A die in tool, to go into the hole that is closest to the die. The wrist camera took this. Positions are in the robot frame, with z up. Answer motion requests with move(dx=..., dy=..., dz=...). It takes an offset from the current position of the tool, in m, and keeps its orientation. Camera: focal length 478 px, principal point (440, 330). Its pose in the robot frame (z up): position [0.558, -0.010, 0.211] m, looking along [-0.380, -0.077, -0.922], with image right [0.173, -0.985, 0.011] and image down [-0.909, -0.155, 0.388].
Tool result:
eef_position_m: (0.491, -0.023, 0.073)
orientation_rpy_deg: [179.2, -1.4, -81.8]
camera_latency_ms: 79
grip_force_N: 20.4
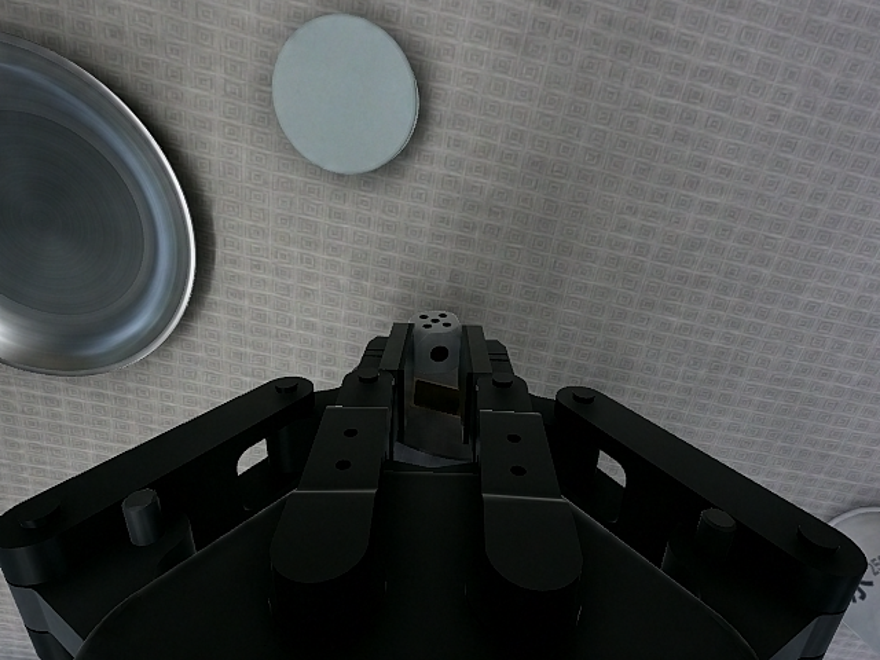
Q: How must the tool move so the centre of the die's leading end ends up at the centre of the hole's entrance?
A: move(dx=-0.013, dy=-0.004, dz=0.002)
